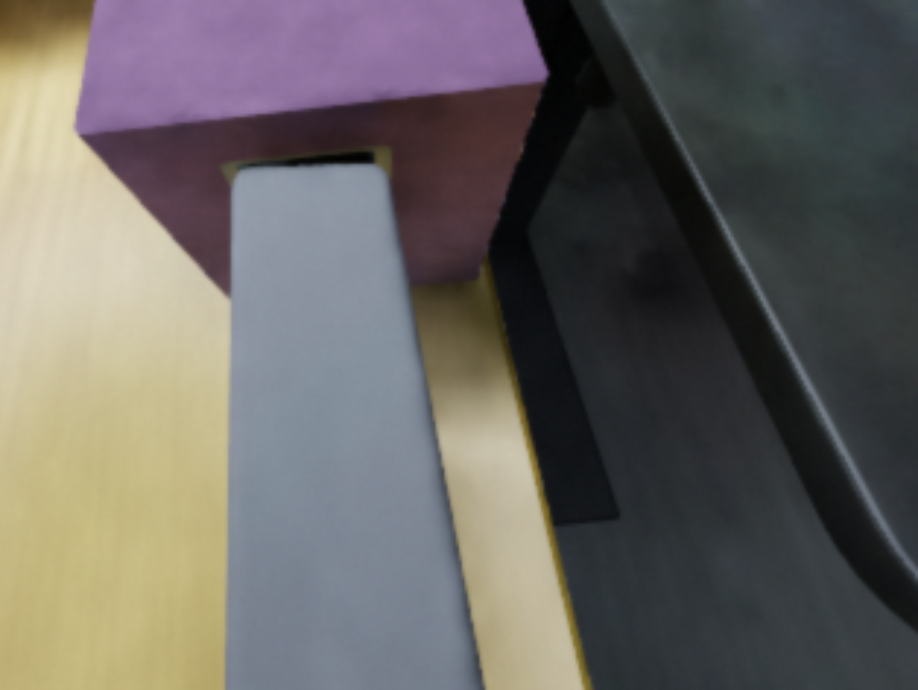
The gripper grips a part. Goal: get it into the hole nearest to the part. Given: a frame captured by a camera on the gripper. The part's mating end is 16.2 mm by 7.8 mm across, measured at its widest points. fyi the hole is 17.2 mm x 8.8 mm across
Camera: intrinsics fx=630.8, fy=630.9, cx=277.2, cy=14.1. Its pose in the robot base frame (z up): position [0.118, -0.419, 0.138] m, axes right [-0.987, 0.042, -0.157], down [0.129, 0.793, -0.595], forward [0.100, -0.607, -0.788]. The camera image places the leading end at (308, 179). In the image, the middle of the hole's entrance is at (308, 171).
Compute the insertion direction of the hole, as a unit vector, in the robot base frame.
[0.00, -1.00, 0.00]
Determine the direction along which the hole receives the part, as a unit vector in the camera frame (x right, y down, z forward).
[-0.04, -0.79, 0.61]
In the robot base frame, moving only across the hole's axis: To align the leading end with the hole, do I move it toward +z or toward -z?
-z
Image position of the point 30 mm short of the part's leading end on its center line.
(336, 533)
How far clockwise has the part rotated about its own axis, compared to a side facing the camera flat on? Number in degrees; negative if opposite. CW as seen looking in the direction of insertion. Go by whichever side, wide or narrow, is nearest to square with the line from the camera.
-3
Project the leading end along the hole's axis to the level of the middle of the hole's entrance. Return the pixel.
(305, 131)
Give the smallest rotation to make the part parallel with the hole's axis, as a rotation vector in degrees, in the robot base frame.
[-10, 0, -1]
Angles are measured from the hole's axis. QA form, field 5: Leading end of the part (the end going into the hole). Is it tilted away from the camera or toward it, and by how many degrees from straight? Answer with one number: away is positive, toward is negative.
10°
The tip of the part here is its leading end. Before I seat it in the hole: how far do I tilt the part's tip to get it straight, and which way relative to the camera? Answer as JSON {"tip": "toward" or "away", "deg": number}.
{"tip": "toward", "deg": 10}
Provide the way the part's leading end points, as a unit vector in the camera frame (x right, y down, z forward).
[-0.03, -0.68, 0.73]
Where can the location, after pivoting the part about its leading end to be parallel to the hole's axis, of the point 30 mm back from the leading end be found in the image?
(335, 537)
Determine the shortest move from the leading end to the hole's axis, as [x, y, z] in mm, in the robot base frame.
[1.0, 0.0, -11.2]
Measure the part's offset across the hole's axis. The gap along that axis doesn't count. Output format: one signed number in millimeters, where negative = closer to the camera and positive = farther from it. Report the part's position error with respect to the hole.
-11.2
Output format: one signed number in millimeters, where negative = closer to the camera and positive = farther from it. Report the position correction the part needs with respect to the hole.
11.2
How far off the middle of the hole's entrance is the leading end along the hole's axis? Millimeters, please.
5.6 mm
